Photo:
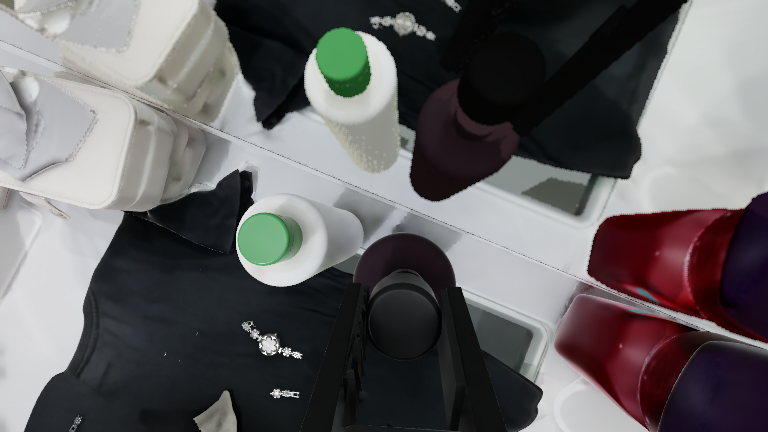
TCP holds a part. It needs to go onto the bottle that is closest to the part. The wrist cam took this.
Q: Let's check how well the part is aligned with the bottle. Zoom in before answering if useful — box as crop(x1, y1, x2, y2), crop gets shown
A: crop(340, 250, 470, 380)
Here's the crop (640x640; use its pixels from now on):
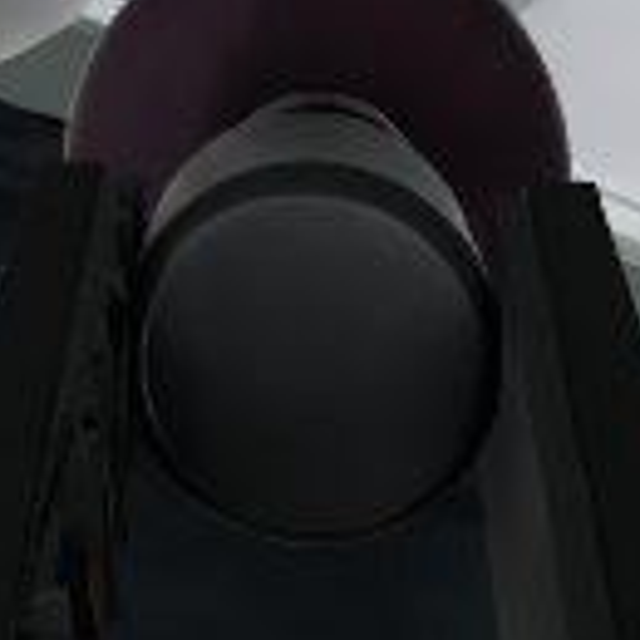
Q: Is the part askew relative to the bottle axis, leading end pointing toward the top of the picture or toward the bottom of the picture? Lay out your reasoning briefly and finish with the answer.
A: Leading end at (307, 274)
20 mm back along its center line: (310, 348)
If it were straight, that would be at (310, 335)
The difference has a component of 13.8 px toward the bottom of the picture
At about 11.47 px/mm, that's 13.8 / 11.47 = 1.2 mm
Its rear end leans asin(1.2 / 20) = 3° that way, so its leading end points toward the top of the picture
So: up
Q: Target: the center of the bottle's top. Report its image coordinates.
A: (319, 217)
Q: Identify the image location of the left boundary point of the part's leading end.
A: (142, 272)
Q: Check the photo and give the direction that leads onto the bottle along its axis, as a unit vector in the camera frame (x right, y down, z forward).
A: [0.05, 0.05, 1.00]
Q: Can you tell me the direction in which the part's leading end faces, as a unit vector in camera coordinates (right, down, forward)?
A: [0.05, -0.02, 1.00]
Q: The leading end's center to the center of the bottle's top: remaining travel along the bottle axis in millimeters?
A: Can't tell exactly from nearly end-on: probably 13 to 31 mm. A side view would help.
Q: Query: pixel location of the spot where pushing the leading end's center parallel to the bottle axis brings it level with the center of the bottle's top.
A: (306, 231)
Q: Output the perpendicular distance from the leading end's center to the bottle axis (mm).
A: 2.3
